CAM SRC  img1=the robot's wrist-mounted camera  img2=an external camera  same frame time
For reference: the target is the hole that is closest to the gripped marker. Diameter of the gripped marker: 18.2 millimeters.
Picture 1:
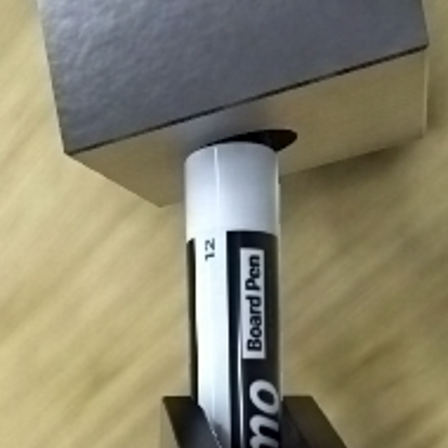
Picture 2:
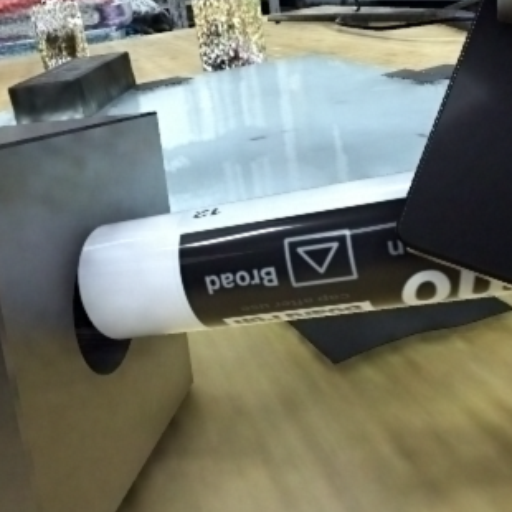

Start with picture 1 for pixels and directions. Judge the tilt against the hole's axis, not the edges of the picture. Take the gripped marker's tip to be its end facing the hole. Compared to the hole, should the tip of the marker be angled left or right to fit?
Left.

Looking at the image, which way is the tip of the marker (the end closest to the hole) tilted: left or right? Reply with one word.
right

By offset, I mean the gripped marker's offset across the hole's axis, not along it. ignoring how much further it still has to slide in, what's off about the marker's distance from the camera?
it's too close

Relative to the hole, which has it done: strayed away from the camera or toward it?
toward

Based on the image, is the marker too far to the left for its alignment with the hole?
Yes

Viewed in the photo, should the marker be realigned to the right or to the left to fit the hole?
Right

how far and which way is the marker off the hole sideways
2 mm left

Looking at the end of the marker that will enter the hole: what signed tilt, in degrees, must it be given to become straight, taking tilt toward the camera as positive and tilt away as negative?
7.2°
